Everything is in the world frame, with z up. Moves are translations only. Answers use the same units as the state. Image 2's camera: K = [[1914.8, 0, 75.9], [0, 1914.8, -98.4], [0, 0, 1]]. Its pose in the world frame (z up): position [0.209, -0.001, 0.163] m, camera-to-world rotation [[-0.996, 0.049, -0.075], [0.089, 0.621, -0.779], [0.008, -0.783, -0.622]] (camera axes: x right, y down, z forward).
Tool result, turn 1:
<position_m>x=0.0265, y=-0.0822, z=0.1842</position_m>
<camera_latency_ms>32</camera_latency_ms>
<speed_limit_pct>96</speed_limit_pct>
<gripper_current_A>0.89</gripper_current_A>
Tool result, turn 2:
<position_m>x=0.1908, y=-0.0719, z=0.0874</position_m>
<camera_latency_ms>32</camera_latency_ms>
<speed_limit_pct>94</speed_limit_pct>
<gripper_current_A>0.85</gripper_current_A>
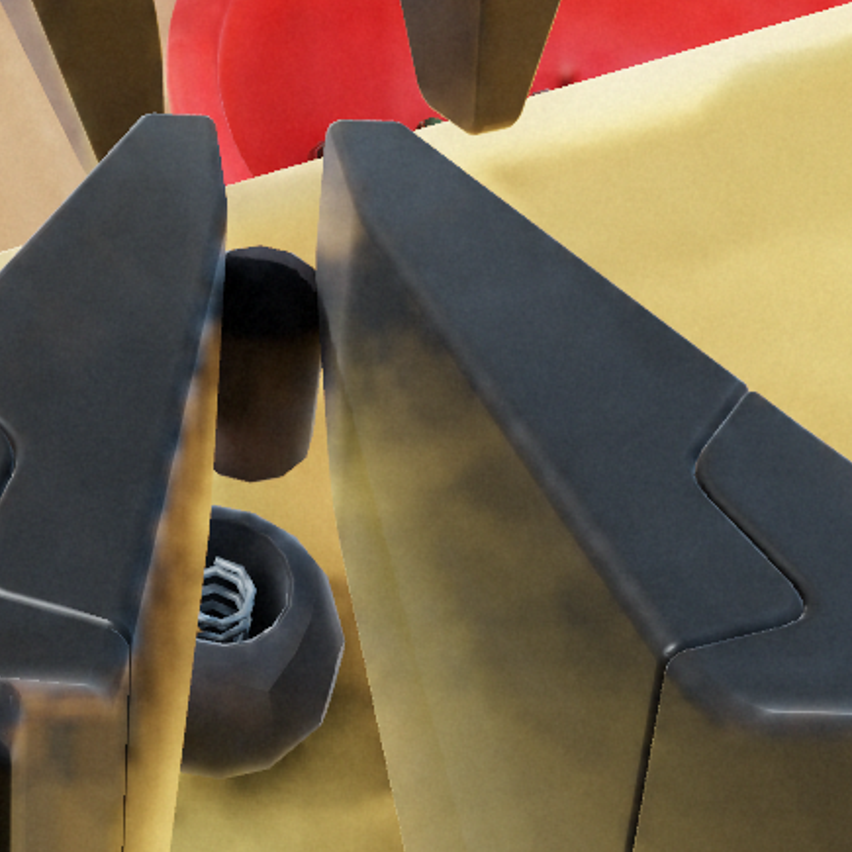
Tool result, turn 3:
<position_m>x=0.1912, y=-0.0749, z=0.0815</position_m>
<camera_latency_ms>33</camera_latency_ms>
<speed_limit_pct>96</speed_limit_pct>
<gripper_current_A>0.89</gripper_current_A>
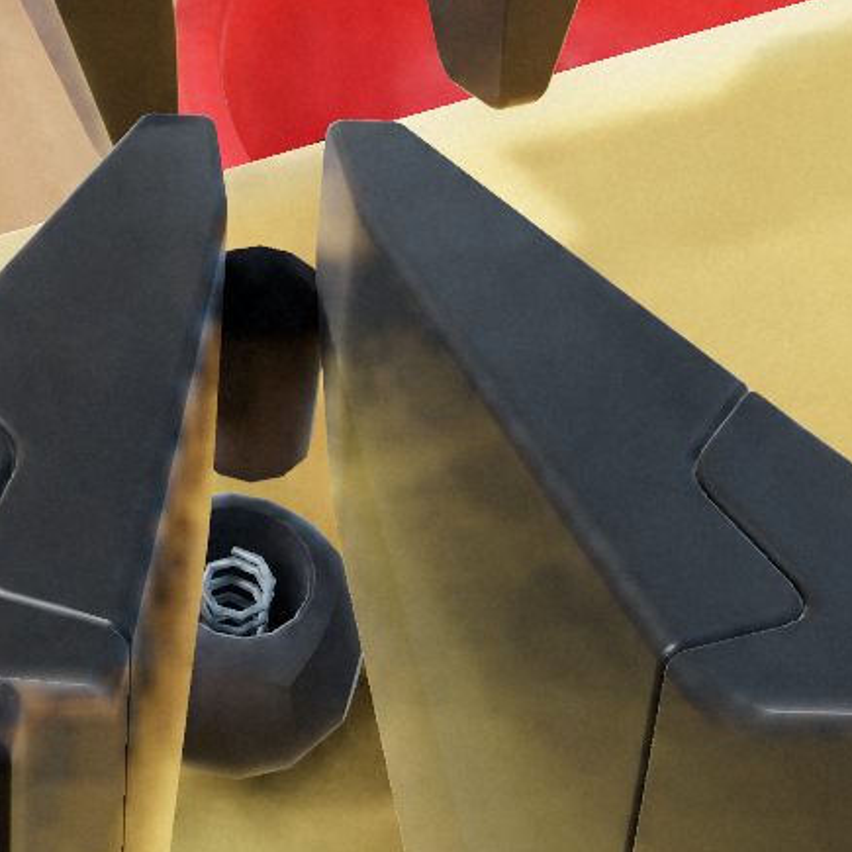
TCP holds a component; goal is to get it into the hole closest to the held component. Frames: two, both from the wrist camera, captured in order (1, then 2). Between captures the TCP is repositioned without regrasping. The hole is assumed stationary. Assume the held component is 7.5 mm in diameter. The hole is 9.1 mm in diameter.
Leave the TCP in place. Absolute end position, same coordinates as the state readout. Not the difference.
x=0.1912, y=-0.0749, z=0.0815
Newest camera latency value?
33 ms
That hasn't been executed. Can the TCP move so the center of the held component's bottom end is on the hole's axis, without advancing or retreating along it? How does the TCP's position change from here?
x=-0.0002, y=0.0005, z=0.0000
